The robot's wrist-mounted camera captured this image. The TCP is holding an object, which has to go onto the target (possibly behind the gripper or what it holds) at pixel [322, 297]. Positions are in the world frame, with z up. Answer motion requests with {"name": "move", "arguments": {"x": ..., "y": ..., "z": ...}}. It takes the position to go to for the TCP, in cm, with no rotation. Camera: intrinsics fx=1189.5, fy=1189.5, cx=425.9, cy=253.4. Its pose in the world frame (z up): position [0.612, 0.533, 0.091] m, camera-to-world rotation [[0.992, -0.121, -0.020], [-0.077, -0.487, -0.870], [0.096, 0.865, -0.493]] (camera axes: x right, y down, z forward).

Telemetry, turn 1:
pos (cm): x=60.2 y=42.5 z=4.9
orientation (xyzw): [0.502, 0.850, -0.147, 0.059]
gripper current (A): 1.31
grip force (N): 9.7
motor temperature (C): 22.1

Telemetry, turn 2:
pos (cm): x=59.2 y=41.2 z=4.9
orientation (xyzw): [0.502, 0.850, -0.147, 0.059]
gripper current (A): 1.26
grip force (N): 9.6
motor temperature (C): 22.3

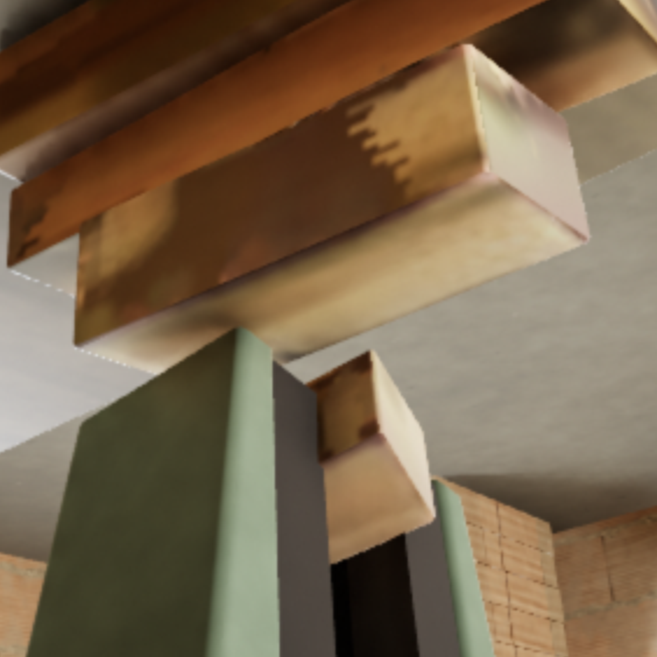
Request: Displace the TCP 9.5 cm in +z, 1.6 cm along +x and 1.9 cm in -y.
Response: {"name": "move", "arguments": {"x": 60.8, "y": 39.3, "z": 14.4}}

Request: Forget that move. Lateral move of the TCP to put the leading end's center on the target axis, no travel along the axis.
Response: {"name": "move", "arguments": {"x": 59.6, "y": 43.3, "z": 4.9}}

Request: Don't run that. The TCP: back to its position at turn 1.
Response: {"name": "move", "arguments": {"x": 60.2, "y": 42.5, "z": 4.9}}
